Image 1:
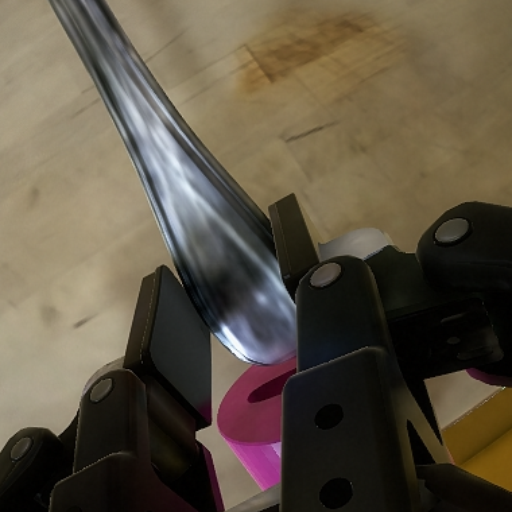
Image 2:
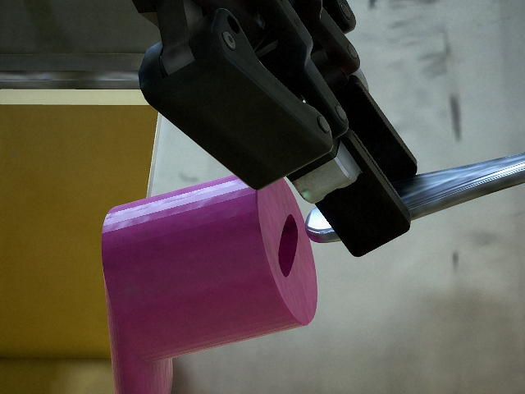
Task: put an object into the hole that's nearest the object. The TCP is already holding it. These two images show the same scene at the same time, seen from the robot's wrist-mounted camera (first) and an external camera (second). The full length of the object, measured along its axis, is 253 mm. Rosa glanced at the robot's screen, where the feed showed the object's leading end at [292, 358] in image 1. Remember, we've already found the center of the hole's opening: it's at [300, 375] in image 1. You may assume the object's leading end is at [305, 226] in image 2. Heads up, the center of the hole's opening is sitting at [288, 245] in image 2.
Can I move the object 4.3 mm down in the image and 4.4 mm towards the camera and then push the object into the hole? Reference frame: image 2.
Not yet. That move goes the wrong way. Shift the object 4.3 mm down in the image and 4.4 mm away from the camera. Then guide it straight in.
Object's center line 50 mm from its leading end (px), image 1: [185, 185]
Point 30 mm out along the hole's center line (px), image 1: [244, 282]
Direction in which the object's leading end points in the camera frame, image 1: [0.50, 0.85, 0.15]
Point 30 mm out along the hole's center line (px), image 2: [376, 222]
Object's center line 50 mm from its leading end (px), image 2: [456, 186]
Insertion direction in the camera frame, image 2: [-0.93, 0.24, 0.29]
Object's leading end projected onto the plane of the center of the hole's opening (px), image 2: [281, 233]
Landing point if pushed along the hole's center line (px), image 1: [307, 383]
